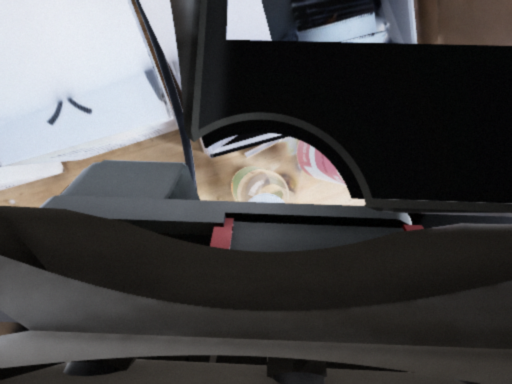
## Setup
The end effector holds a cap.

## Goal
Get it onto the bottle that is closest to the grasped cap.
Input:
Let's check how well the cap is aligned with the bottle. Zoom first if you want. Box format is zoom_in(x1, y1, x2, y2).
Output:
zoom_in(190, 130, 330, 270)
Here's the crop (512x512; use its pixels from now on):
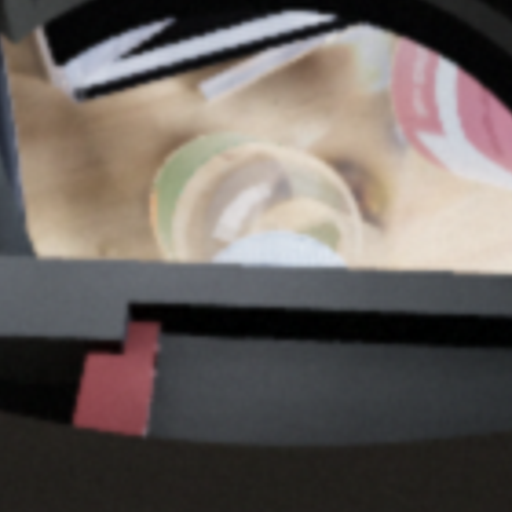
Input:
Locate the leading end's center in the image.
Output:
(277, 314)
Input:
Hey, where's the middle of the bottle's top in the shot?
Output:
(331, 276)
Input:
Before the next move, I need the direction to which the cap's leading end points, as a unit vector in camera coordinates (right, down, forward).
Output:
[0.02, -0.21, 0.98]
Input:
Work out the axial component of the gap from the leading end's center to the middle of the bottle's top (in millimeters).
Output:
8.9 mm
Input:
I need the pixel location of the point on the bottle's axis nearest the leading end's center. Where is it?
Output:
(347, 287)
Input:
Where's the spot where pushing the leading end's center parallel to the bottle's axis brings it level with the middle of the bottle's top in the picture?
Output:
(263, 302)
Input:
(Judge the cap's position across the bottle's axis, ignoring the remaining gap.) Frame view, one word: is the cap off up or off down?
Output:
down
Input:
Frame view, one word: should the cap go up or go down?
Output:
up
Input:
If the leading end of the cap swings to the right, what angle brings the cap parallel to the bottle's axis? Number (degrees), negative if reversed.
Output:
-16
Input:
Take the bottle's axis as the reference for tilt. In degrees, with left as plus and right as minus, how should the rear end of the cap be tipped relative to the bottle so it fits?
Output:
-16°
